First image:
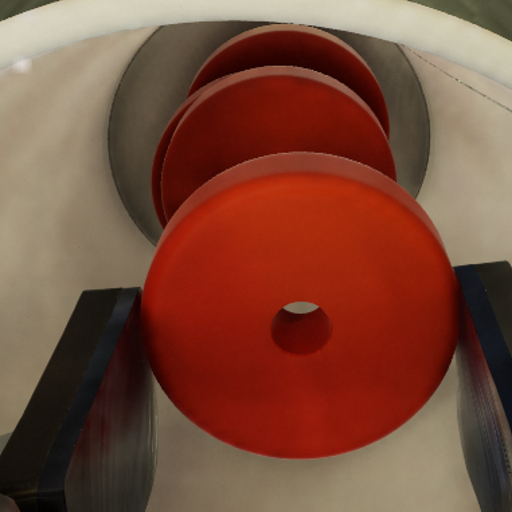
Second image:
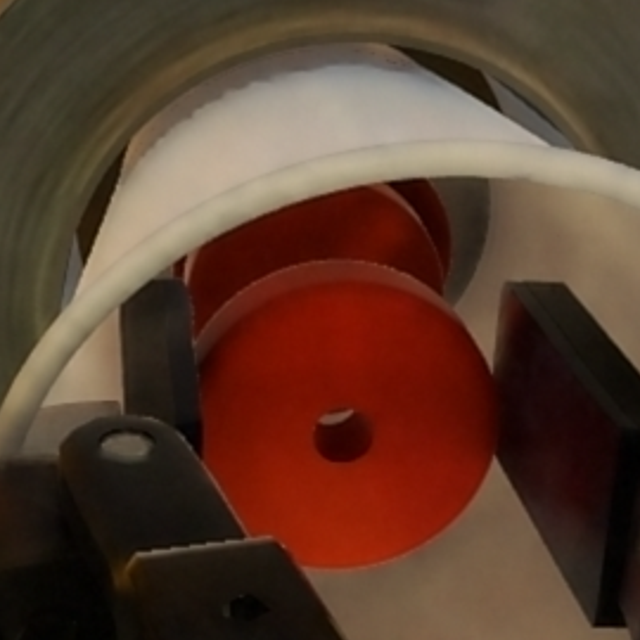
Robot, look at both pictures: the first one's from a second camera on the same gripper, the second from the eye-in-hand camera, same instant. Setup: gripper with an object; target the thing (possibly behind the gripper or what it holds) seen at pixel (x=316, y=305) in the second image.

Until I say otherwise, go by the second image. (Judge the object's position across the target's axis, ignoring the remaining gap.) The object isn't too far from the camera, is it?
No, it isn't.

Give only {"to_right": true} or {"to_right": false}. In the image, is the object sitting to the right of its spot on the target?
{"to_right": false}
